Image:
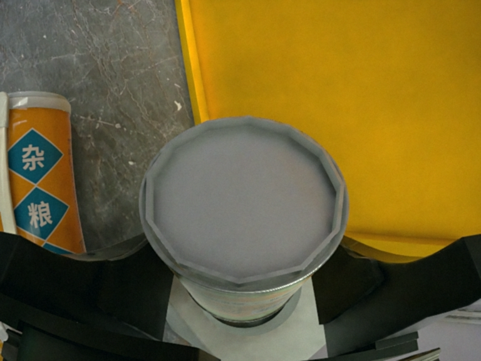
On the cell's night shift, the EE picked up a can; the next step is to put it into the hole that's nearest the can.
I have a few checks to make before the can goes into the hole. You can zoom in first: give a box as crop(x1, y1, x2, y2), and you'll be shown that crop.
crop(120, 101, 380, 361)
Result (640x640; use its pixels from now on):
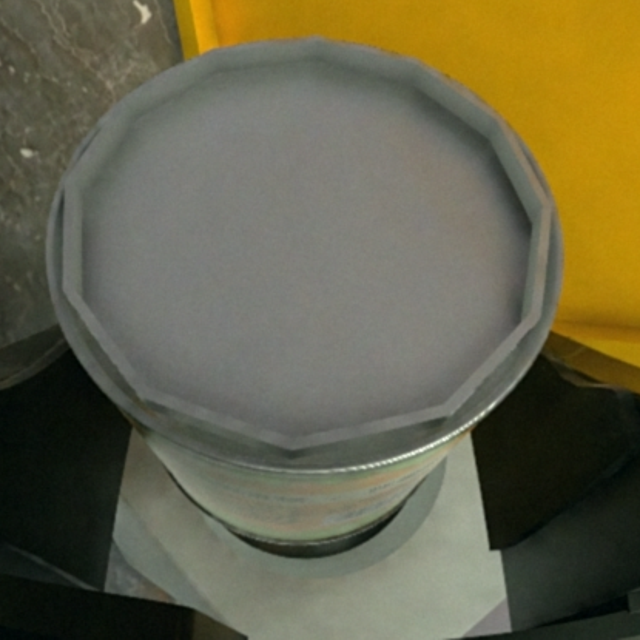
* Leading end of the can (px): (298, 396)
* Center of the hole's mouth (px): (321, 453)
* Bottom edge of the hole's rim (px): (320, 578)
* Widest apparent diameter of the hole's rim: 263 px
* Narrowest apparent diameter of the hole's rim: 254 px
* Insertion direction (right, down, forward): [-0.12, 0.31, 0.94]
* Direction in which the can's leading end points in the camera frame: [-0.01, 0.61, 0.79]
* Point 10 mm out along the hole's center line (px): (327, 456)
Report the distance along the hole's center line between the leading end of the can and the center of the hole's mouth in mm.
Hard to tell from nearly end-on: roughly 6 to 26 mm. A side view would settle it.
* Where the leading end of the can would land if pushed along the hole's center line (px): (288, 395)
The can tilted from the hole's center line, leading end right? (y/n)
Yes
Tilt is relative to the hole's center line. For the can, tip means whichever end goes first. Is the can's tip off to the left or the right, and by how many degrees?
The right, 6.1°
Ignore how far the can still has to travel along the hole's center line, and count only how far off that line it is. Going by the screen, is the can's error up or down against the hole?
The error is up on the screen.
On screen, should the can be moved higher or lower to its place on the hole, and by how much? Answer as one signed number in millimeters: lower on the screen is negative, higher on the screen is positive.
-17 mm
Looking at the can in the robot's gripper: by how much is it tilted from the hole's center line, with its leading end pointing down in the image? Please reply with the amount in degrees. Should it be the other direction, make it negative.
+19.4
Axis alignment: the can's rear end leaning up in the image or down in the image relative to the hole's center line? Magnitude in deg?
Up, 19.4°
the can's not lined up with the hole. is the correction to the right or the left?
to the right
